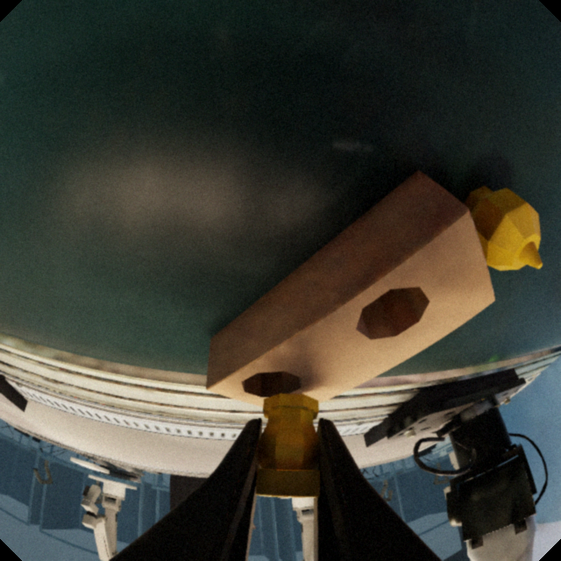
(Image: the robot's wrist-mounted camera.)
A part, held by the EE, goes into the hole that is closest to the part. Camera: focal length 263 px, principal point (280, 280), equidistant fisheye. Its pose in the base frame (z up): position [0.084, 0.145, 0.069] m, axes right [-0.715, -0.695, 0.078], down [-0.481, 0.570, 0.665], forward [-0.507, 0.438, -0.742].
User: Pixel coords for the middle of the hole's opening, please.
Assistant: (272, 385)

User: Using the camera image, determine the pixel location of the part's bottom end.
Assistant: (290, 403)

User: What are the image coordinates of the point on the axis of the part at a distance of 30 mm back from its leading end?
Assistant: (287, 481)

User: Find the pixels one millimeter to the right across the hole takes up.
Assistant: 2.6

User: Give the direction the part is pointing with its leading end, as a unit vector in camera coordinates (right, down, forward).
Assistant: [0.05, -0.67, 0.74]

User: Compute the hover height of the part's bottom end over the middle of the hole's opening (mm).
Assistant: 7 mm

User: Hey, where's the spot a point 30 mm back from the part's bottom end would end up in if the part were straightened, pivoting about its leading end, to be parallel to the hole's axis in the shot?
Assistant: (299, 480)

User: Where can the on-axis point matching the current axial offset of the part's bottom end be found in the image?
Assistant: (273, 401)

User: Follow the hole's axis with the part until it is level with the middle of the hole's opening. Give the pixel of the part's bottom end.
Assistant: (289, 387)

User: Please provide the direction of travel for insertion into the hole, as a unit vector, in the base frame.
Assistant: [0.00, 0.00, -1.00]

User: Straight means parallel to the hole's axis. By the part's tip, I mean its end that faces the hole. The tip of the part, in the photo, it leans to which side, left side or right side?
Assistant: right

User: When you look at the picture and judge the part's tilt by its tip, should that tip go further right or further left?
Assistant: The tip should go further left.

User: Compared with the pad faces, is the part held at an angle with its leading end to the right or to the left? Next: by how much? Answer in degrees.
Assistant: left, 0.3°

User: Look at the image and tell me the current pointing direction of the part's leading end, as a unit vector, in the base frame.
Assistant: [-0.09, -0.09, -0.99]

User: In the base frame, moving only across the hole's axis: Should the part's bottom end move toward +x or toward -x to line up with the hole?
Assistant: +x

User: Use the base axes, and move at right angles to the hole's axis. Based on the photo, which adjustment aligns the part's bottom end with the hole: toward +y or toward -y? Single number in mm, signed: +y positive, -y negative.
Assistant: 2

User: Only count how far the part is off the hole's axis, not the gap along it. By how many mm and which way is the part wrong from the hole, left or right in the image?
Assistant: 7 mm right

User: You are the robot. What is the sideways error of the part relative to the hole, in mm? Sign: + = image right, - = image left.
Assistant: +7 mm

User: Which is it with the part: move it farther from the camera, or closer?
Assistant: Move it closer to the camera, 3 mm.

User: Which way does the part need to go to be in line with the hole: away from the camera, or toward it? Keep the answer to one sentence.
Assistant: It needs to go toward the camera.

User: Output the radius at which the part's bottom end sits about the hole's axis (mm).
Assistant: 7 mm
